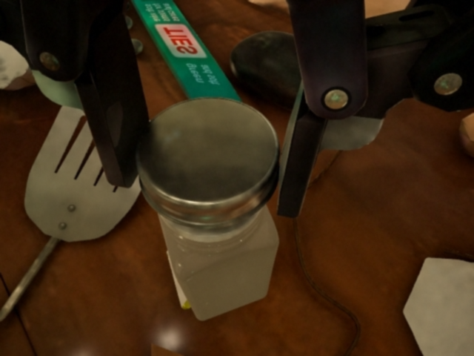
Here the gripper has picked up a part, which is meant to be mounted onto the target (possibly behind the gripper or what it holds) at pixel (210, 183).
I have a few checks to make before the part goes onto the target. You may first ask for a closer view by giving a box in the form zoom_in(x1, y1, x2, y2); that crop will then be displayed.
zoom_in(80, 90, 290, 300)
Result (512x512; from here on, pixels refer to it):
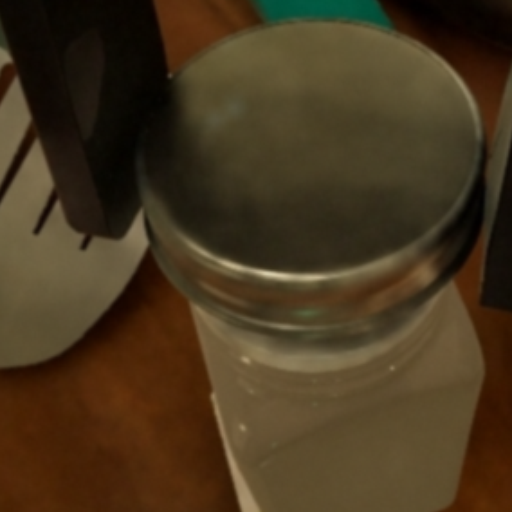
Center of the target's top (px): [316, 228]
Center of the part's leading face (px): [316, 190]
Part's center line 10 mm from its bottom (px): [311, 140]
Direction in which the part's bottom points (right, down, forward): [0.00, 0.59, 0.81]
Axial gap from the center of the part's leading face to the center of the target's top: 10.3 mm
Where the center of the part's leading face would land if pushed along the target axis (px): [320, 231]

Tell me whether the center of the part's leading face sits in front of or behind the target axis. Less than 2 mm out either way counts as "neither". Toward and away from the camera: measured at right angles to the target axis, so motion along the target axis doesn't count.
neither

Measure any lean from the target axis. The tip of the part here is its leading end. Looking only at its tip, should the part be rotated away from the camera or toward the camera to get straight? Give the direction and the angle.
Away from the camera, 4°

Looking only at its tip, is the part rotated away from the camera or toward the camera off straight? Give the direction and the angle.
Toward the camera, 4°
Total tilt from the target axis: 4 deg
